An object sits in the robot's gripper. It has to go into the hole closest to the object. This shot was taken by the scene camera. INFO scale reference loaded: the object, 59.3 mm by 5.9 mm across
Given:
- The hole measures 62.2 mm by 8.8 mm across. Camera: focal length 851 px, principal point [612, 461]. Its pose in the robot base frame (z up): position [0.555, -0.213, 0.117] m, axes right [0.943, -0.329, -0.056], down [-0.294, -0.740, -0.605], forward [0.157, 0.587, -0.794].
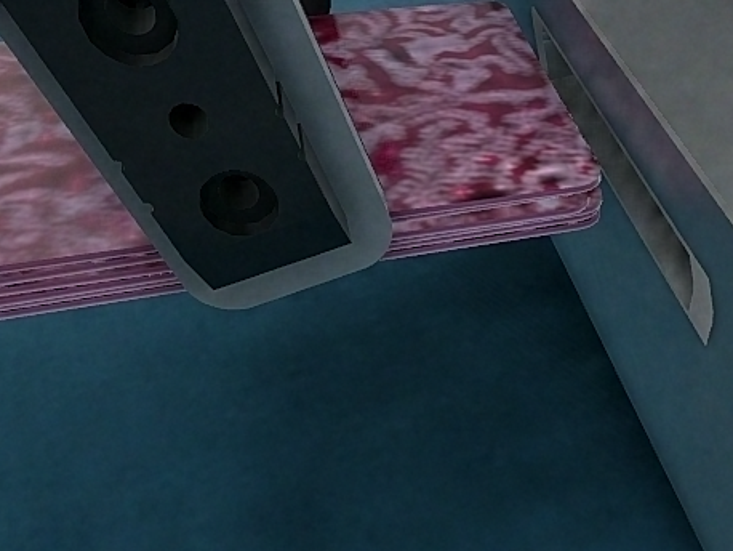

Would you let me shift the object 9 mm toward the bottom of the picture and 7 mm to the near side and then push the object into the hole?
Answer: Not yet. Swing the object's rear end 5.9° toward the bottom of the picture and 2.1° to the far side, pivoting on its leading end. Roll it 2.4° clockwise, as seen from its rear end. Then make that move, and slide it straight in.
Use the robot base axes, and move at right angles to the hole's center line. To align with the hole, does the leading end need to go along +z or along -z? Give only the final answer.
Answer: -z
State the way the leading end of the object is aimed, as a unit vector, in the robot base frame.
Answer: [0.99, -0.02, -0.11]
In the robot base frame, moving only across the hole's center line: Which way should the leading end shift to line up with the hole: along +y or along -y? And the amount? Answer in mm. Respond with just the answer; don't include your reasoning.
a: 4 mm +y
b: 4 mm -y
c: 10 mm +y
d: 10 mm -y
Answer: d
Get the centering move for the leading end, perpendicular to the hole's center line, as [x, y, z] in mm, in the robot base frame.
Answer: [0.0, -10.5, -3.8]
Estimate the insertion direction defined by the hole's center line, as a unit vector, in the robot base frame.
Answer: [1.00, 0.00, 0.00]
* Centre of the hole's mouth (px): [607, 152]
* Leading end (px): [550, 97]
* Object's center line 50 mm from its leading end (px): [173, 141]
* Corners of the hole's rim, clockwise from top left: [541, 23], [693, 261], [692, 319], [548, 77]
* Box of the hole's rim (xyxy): [541, 23, 693, 319]
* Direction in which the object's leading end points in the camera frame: [0.95, -0.21, 0.23]
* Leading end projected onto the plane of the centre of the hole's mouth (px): [581, 89]
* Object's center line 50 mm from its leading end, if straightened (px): [189, 182]
